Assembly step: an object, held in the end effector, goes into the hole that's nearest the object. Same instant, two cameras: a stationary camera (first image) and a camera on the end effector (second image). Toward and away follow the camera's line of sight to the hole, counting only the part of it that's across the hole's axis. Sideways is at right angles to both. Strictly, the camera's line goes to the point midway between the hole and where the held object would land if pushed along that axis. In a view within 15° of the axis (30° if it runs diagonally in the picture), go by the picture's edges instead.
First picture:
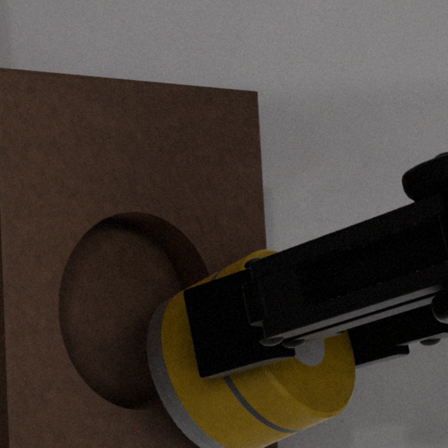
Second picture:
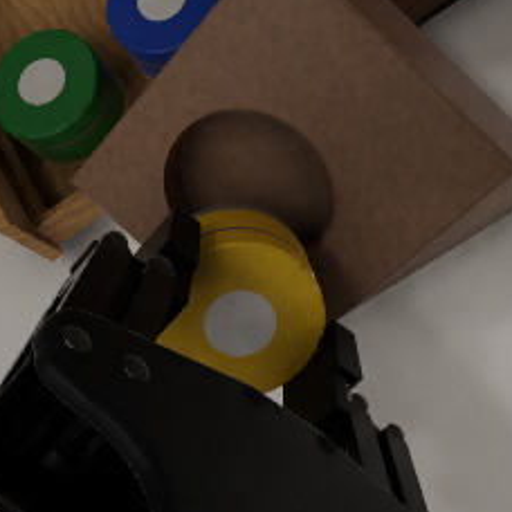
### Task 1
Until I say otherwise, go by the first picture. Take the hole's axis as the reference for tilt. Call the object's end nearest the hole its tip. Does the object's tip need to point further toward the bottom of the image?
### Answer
No

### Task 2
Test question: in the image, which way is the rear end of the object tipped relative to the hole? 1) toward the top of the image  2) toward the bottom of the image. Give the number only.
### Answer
1

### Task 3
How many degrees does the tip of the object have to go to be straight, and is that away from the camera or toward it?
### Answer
14°, away from the camera

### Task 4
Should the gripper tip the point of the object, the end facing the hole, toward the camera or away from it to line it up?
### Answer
Away from it

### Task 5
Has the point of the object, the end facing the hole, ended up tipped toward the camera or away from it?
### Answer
Toward the camera

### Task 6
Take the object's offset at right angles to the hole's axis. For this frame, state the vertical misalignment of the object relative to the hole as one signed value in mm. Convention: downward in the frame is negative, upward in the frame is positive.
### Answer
-15.5 mm

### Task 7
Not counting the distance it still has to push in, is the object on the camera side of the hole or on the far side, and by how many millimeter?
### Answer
On the far side, 10.5 mm.
